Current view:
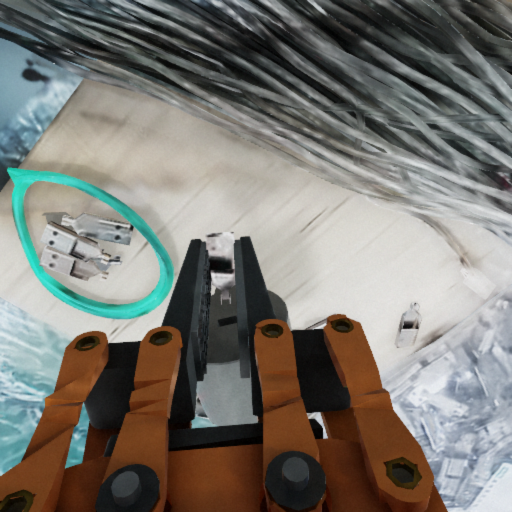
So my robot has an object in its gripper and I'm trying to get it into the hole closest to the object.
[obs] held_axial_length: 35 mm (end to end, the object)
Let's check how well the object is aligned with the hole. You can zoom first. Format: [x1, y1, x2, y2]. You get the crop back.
[130, 210, 290, 370]
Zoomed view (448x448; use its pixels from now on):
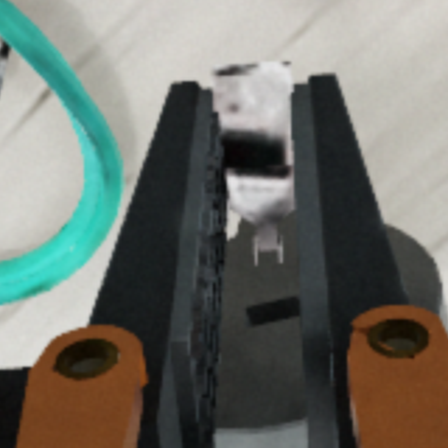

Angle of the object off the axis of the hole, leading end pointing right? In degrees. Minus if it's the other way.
-10

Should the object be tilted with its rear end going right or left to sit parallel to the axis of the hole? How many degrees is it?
left, 10 degrees

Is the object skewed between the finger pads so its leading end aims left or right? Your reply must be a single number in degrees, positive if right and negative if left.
1

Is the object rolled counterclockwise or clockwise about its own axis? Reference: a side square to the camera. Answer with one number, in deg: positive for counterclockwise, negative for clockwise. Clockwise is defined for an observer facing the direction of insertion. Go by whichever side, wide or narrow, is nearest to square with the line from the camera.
-3

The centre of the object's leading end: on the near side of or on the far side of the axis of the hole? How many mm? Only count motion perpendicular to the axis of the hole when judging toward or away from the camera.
far side, 2 mm

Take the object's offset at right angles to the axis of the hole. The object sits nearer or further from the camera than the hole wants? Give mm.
Further, 2 mm.

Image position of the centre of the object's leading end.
(268, 256)

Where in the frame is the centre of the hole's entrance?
(281, 309)

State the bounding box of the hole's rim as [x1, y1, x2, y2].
[244, 290, 320, 328]

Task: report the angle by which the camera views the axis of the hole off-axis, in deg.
53 degrees

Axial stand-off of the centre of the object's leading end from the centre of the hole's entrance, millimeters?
10 mm

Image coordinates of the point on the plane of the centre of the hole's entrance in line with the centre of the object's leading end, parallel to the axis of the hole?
(283, 301)
